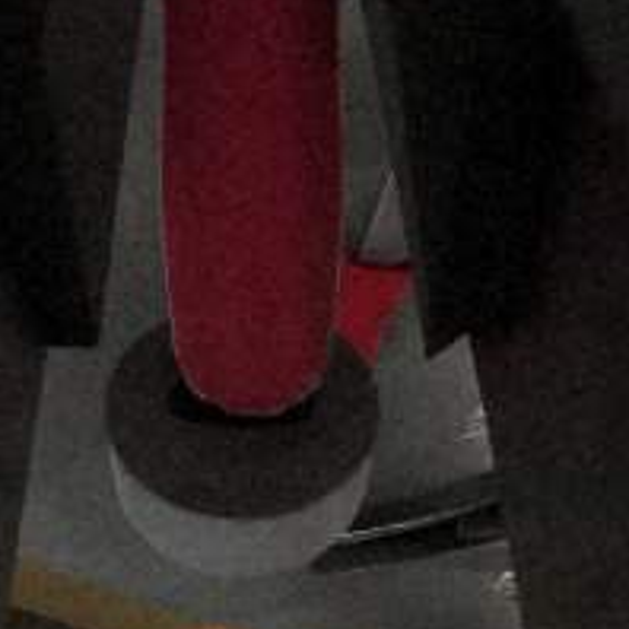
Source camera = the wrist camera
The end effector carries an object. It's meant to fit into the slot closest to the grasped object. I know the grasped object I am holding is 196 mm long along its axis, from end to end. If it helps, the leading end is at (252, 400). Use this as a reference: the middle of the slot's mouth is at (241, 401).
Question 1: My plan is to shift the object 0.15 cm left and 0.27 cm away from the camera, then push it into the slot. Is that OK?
No. Swing the object's rear end 4 degrees away from the camera, pivoting on its leading end. Then make that move, and push it straight in.
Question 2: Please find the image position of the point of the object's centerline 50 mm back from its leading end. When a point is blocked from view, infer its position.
(253, 160)
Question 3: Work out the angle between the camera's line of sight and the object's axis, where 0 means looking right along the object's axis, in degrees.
29 degrees
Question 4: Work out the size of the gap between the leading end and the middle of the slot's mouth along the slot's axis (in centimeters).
0.43 cm
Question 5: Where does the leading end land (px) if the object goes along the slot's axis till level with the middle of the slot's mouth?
(252, 416)
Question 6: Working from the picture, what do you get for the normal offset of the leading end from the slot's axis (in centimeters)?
0.31 cm
